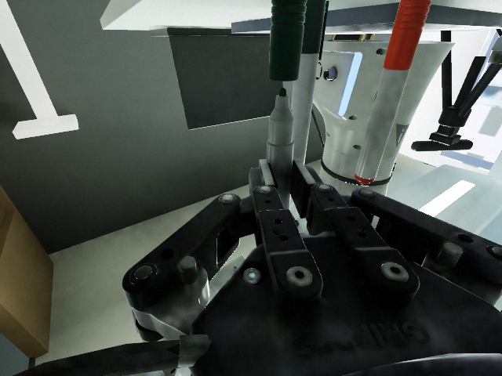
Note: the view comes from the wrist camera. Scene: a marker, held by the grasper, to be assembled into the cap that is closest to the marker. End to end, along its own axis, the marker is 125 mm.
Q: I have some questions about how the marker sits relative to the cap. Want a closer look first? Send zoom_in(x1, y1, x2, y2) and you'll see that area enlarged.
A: zoom_in(230, 50, 330, 150)
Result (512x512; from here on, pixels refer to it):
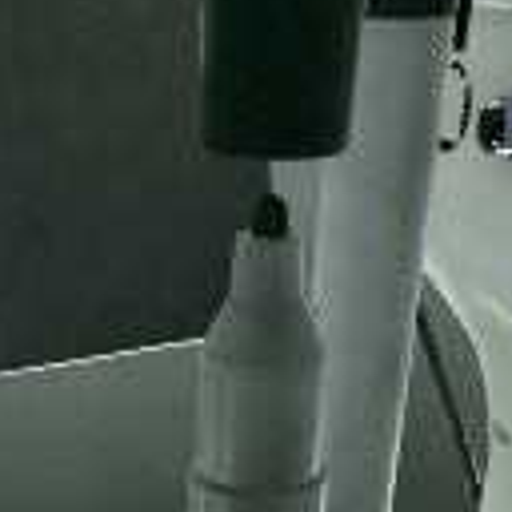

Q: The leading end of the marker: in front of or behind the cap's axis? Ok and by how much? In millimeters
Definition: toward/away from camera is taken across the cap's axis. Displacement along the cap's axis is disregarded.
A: Unclear from this view: somewhere between 8.0 mm in front and 4.0 mm behind. I'd look again from closer, or from another side.
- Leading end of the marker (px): (271, 195)
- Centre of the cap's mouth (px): (273, 147)
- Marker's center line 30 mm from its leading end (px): (259, 468)
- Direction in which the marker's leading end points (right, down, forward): [-0.02, -0.84, -0.53]
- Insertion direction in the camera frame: [-0.01, -0.84, -0.54]
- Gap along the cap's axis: 4.2 mm
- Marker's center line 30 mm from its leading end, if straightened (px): (255, 468)
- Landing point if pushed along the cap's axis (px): (273, 150)
